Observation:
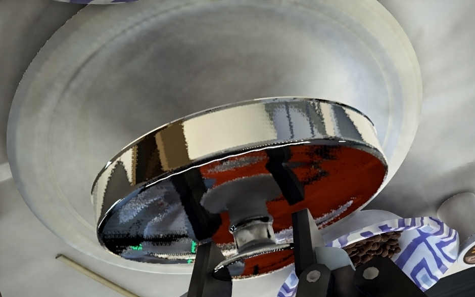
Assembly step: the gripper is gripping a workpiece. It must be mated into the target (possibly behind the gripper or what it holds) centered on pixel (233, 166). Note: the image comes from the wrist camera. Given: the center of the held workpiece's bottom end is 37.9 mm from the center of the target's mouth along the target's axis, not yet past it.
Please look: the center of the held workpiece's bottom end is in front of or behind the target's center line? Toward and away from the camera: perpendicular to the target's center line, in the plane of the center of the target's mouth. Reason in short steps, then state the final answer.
Leading end at [240, 181], target at [233, 166]
Gap along the axis ≈ 37.9 mm
Pushed straight in, it lands at [225, 130]
Its miss has a component of 36.8 px toward the viewer
Scale that way ≈ 1.33 px/mm
Offset = 36.8 / 1.33 = 27.7 mm
Answer: In front
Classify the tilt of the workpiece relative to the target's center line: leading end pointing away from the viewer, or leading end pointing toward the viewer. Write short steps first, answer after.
Leading end at [240, 181]
30 mm back along its center line: [255, 243]
If it were straight, that would be at [255, 233]
The difference has a component of 12.6 px away from the viewer
At about 1.34 px/mm, that's 12.6 / 1.34 = 9.4 mm
Its back end leans asin(9.4 / 30) = 18° that way, so its leading end points toward the viewer
Answer: Toward
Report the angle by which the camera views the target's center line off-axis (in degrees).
46°
